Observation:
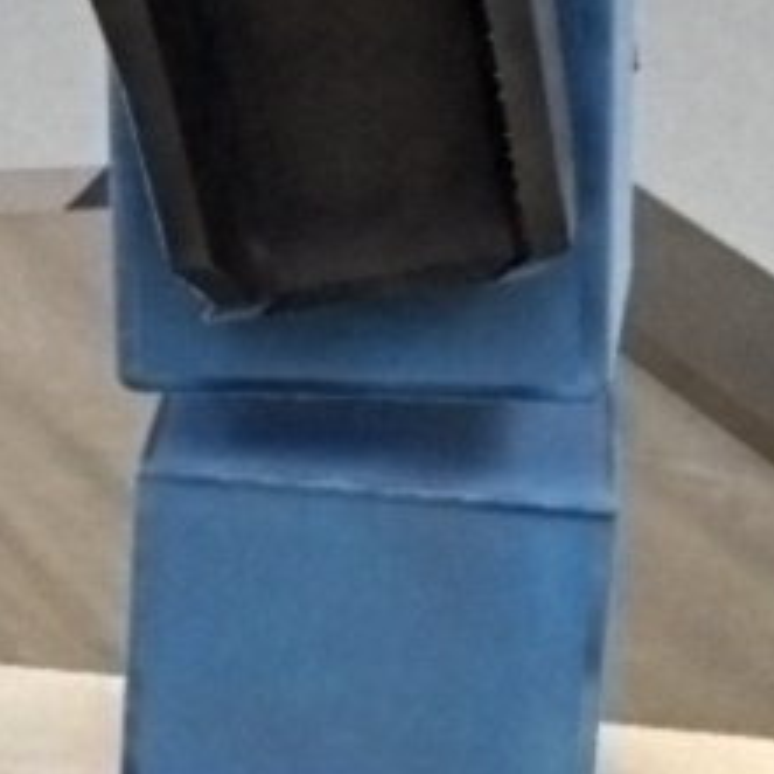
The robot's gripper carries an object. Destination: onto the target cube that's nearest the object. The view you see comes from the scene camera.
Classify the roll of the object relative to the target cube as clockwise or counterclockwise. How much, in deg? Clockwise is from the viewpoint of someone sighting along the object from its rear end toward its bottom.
3° clockwise
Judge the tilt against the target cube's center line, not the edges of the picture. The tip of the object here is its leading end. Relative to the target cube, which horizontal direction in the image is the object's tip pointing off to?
Right
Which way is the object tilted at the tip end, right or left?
Right
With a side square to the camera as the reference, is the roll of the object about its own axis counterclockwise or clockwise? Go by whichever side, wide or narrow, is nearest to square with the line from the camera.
clockwise
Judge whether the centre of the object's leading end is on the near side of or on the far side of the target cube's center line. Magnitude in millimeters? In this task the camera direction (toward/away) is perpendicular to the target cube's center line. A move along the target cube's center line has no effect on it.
0.6 mm to the far side
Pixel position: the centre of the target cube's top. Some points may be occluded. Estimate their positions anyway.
(389, 411)
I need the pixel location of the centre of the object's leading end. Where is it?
(381, 336)
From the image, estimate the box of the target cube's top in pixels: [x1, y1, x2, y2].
[128, 323, 626, 508]
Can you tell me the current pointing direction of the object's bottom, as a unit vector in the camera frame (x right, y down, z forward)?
[0.01, 0.93, 0.36]
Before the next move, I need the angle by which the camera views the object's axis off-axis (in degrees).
73
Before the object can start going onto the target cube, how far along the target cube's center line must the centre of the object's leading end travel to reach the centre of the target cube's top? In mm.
4.8 mm
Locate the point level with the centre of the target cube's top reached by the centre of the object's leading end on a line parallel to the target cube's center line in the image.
(376, 407)
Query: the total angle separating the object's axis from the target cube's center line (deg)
4
